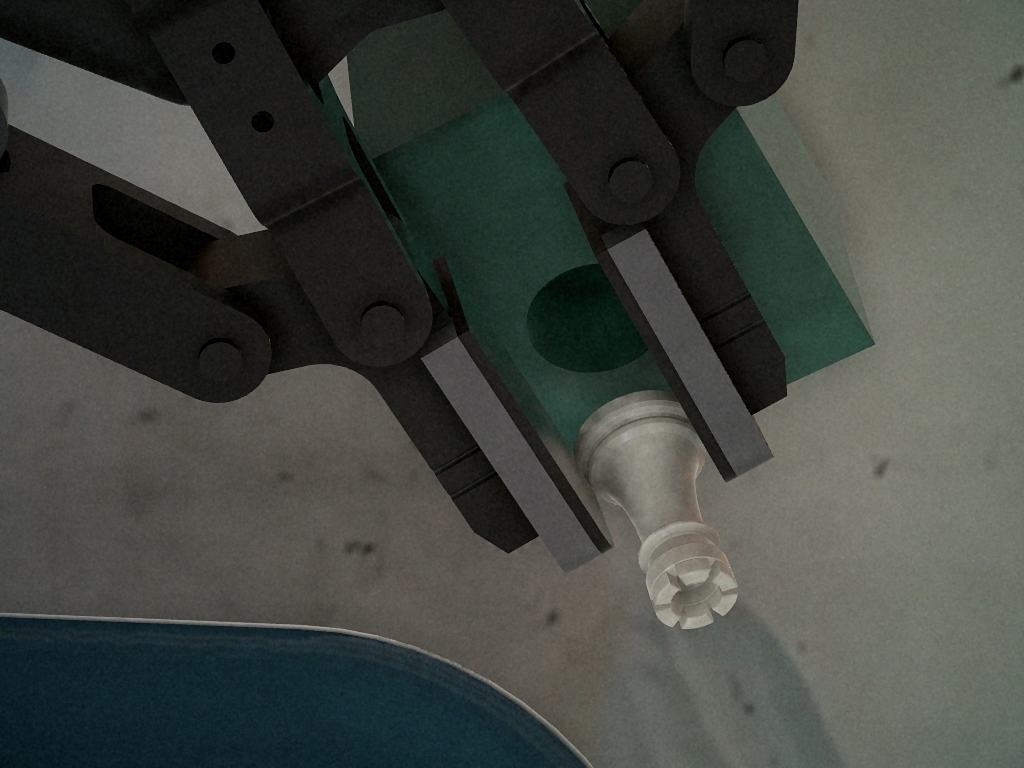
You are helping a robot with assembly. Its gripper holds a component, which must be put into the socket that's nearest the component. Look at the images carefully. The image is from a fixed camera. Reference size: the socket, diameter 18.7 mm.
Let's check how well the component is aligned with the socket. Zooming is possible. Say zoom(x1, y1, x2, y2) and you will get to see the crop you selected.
zoom(360, 260, 830, 730)
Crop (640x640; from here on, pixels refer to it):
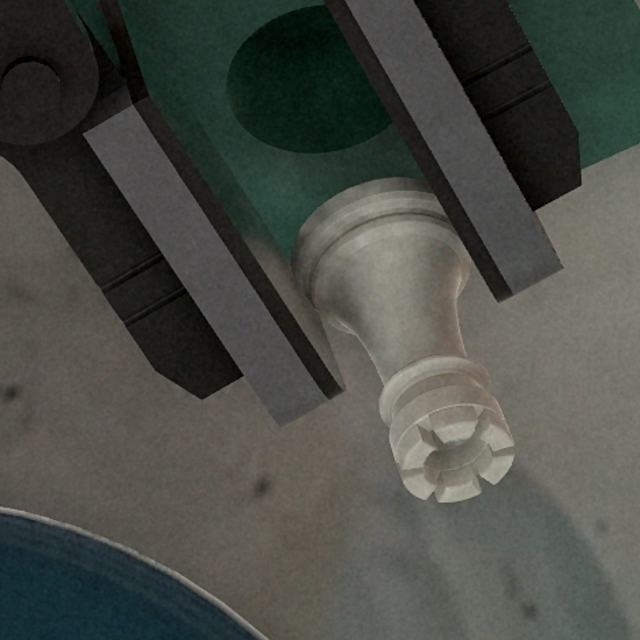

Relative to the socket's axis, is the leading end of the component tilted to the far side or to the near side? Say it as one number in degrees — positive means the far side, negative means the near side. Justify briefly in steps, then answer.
Leading end at [378, 239]
20 mm back along its center line: [433, 392]
If it were straight, that would be at [408, 386]
The difference has a component of 11.5 px to the far side
At about 7.91 px/mm, that's 11.5 / 7.91 = 1.5 mm
Its rear end leans asin(1.5 / 20) = 4° that way, so its leading end points to the near side
Answer: -4

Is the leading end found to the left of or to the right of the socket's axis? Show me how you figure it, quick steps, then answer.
Leading end at [378, 239], socket at [321, 80]
Gap along the axis ≈ 22.2 mm
Pushed straight in, it lands at [347, 89]
Its miss has a component of 23.5 px right
Scale that way ≈ 10.23 px/mm
Offset = 23.5 / 10.23 = 2.3 mm
Answer: right

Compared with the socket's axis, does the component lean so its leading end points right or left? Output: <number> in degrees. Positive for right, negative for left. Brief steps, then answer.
Leading end at [378, 239]
20 mm back along its center line: [433, 392]
If it were straight, that would be at [408, 386]
The difference has a component of 23.2 px right
At about 11.12 px/mm, that's 23.2 / 11.12 = 2.1 mm
Its rear end leans asin(2.1 / 20) = 6° that way, so its leading end points left
Answer: -6
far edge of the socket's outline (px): [336, 151]
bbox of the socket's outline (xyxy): [226, 5, 416, 153]
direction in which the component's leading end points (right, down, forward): [-0.22, -0.68, 0.70]
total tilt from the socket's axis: 7 degrees
